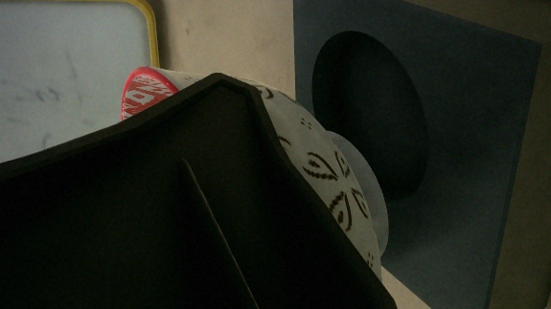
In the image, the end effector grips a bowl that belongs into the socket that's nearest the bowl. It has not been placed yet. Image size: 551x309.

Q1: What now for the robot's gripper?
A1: Shift the bowl 0.0223 m toward the top of the picture and 0.0127 m toward the viewer. Then push it straight in.
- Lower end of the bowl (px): (343, 196)
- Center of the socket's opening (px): (362, 119)
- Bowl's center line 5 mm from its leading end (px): (331, 201)
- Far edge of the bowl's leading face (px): (312, 205)
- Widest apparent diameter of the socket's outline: 179 px
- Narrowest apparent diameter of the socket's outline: 105 px
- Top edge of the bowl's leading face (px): (318, 131)
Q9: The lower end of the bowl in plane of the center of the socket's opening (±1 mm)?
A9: No
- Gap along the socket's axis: 0.0110 m
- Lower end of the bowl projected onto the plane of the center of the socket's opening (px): (367, 186)
